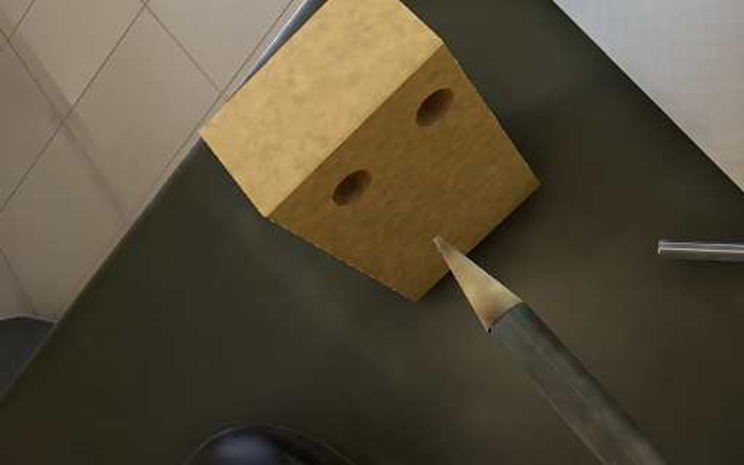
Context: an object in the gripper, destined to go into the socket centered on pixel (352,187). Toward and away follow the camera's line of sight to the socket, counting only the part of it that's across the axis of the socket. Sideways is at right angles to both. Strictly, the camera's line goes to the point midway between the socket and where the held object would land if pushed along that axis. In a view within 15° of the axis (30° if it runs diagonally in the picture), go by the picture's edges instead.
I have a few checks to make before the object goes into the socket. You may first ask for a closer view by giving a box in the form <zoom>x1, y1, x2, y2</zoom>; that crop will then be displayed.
<zoom>260, 0, 640, 380</zoom>
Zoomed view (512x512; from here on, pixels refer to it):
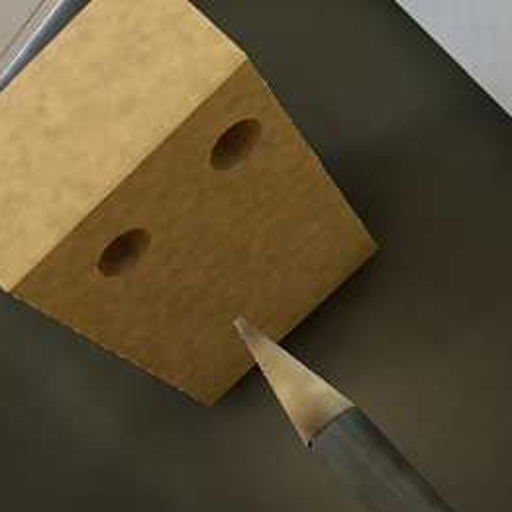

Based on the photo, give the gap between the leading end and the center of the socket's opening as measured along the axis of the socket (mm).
19.3 mm

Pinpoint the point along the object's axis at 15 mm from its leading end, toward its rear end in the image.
(326, 418)

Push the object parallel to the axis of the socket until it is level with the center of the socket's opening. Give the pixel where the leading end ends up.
(139, 210)

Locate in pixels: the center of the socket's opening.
(124, 252)

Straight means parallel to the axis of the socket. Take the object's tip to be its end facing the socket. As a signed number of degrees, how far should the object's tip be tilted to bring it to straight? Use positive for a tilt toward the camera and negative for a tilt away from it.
-6°

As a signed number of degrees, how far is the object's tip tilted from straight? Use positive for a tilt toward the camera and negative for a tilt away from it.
+6°

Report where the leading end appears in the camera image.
(237, 319)

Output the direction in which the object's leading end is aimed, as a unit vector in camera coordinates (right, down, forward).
[-0.61, -0.70, 0.37]

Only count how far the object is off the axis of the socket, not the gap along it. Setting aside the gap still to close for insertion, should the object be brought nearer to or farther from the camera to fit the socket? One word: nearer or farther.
farther
